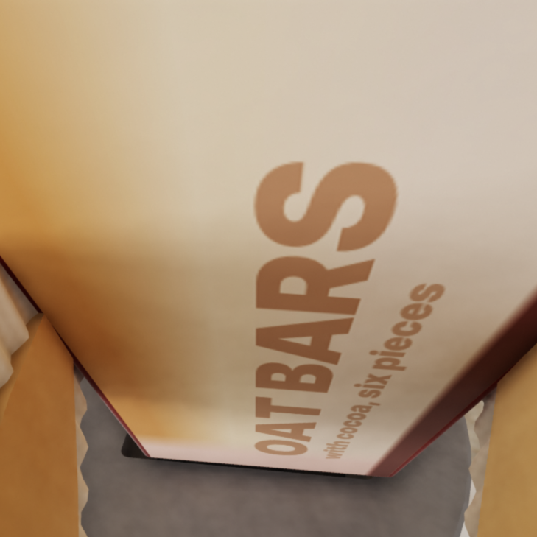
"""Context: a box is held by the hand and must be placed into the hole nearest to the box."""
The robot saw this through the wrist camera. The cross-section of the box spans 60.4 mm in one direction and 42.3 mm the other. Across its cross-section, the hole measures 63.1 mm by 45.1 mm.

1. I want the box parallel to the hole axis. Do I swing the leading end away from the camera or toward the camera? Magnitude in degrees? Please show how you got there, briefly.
If it were straight, the box would be seen about 35° from end-on
It's seen about 24° from end-on
Its back end leans 35 - 24 = 11° toward the camera, so its leading end points away from the camera
So: Toward, 11°

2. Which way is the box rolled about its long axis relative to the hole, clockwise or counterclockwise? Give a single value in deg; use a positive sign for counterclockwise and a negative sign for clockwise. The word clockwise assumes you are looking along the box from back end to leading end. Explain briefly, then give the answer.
Across its leading end, its midline runs from (163, 377) to (384, 394)
Matched to the hole, that would run from (163, 376) to (385, 395)
So it's rolled about 0°
So: 0

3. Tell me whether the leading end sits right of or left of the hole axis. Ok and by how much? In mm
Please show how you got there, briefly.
Leading end at (272, 385), hole at (254, 389)
Gap along the axis ≈ 6.1 mm
Pushed straight in, it lands at (271, 398)
Its miss has a component of 18.2 px right
Scale that way ≈ 3.53 px/mm
Offset = 18.2 / 3.53 = 5.2 mm
So: Right, 5.2 mm

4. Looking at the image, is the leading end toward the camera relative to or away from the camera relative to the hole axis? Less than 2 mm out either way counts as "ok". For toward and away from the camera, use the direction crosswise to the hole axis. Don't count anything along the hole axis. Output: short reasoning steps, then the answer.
Leading end at (272, 385), hole at (254, 389)
Gap along the axis ≈ 6.1 mm
Pushed straight in, it lands at (271, 398)
Its miss has a component of 7.8 px toward the camera
Scale that way ≈ 3.05 px/mm
Offset = 7.8 / 3.05 = 2.6 mm
So: Toward

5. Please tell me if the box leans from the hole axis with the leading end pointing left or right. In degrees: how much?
0°

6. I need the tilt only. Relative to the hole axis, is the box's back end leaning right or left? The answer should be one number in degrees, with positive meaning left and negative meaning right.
0

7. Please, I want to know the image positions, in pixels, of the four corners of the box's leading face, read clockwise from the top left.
(178, 313), (377, 327), (394, 479), (143, 458)

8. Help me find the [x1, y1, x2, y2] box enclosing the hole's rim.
[118, 323, 375, 480]

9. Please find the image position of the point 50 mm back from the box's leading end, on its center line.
(283, 267)

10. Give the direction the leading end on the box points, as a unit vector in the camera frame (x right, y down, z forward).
[-0.01, 0.61, 0.79]

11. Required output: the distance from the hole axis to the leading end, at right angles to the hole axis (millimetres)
5.7 mm
